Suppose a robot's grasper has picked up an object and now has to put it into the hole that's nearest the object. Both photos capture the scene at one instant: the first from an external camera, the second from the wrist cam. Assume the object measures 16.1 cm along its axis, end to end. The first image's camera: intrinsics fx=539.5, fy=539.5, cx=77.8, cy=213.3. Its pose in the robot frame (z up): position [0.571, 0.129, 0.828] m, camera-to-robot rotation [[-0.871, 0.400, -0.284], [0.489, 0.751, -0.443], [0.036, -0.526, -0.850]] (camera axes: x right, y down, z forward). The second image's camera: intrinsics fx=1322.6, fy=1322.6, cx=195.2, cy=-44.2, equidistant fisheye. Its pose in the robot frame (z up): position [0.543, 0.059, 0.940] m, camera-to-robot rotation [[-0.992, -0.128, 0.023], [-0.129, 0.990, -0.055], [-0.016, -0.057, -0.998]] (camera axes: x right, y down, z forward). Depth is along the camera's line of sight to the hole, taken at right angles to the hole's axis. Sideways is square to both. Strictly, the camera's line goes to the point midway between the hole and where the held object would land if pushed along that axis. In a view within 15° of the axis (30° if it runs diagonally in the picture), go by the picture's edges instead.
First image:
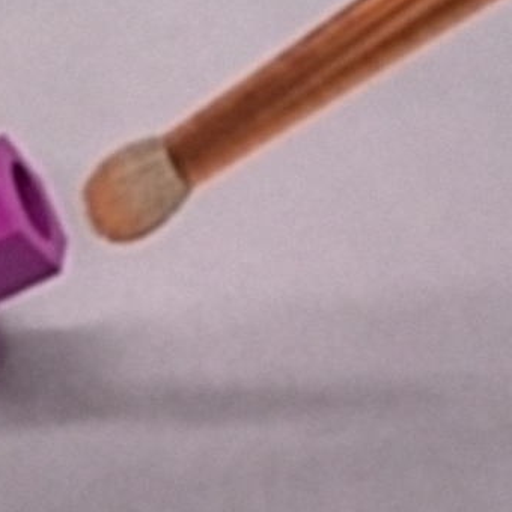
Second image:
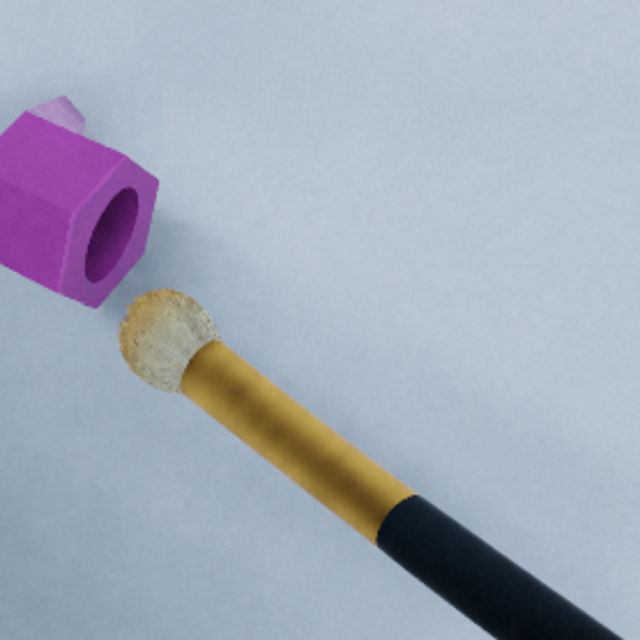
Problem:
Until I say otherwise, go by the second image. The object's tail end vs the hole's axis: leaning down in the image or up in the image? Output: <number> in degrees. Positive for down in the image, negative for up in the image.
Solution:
9
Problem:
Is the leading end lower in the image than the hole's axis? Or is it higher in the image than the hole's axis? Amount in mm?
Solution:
8.0 mm lower
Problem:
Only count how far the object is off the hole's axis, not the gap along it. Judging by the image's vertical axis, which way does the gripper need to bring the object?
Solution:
Up
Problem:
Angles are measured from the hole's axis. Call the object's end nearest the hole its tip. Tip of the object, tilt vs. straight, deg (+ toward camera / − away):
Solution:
-20°
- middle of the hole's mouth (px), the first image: (31, 200)
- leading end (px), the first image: (91, 217)
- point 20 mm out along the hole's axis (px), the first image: (152, 137)
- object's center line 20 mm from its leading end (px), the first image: (211, 138)
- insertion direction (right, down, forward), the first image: [-0.87, 0.44, 0.21]
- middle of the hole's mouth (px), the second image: (111, 235)
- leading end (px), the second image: (135, 311)
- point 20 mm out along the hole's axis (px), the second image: (236, 292)
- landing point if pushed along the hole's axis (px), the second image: (88, 288)
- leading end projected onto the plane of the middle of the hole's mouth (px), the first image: (42, 242)
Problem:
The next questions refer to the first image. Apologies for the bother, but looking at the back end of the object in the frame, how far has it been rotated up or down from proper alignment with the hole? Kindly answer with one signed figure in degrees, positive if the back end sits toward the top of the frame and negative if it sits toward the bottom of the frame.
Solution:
+7°
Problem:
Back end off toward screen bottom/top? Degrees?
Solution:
Toward screen top, 7°
